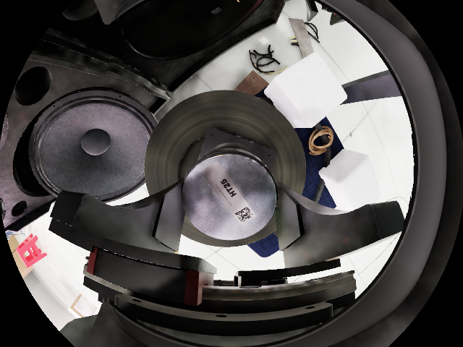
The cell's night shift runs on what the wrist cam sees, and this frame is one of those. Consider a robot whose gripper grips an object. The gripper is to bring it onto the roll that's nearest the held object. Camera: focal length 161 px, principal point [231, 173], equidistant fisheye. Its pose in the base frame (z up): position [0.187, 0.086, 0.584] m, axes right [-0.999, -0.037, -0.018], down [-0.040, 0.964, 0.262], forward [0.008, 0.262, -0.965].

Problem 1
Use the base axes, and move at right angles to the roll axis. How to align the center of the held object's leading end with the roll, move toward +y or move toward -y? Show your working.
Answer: Move to the right ≈ -10.3 mm, along [-0.99, 0.13, 0.00]
Move further from the camera ≈ 12.3 mm, along [0.13, 0.99, 0.00]
y: -10.3 × 0.13 + 12.3 × 0.99 = 10.8 mm
Answer: +y

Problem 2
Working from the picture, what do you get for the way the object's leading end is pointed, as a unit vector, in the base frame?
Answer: [-0.01, -0.02, -1.00]

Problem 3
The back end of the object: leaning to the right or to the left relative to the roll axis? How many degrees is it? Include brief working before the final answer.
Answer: Leading end at [231, 172]
50 mm back along its center line: [230, 186]
If it were straight, that would be at [230, 185]
The difference has a component of 0.2 px to the left
At about 1.01 px/mm, that's 0.2 / 1.01 = 0.2 mm
Its back end leans asin(0.2 / 50) = 0° that way
Answer: 0°

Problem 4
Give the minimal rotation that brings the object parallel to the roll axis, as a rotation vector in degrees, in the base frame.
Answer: [1, 0, 0]

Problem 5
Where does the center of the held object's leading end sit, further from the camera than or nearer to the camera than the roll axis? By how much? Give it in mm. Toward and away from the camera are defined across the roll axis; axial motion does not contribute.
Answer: Nearer, 12.3 mm

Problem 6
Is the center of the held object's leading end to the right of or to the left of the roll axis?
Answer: Right

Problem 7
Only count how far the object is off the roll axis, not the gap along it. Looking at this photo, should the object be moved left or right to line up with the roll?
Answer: It should be moved left.

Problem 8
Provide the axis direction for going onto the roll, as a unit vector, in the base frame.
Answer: [0.00, 0.00, -1.00]

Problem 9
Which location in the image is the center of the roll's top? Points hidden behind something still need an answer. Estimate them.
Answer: [222, 179]

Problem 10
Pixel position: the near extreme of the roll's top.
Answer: [237, 90]

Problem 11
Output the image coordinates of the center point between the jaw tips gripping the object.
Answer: [229, 178]

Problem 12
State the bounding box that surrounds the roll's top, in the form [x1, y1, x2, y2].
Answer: [143, 89, 306, 247]

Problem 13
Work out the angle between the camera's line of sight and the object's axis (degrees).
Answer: 16°

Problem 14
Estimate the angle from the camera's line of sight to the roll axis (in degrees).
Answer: 18°

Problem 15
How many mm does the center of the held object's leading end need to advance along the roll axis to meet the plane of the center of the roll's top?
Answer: Can't tell exactly from this far: about 0 to 8 mm. A closer look would help.

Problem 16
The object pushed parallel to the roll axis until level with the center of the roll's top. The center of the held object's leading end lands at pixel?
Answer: [231, 171]
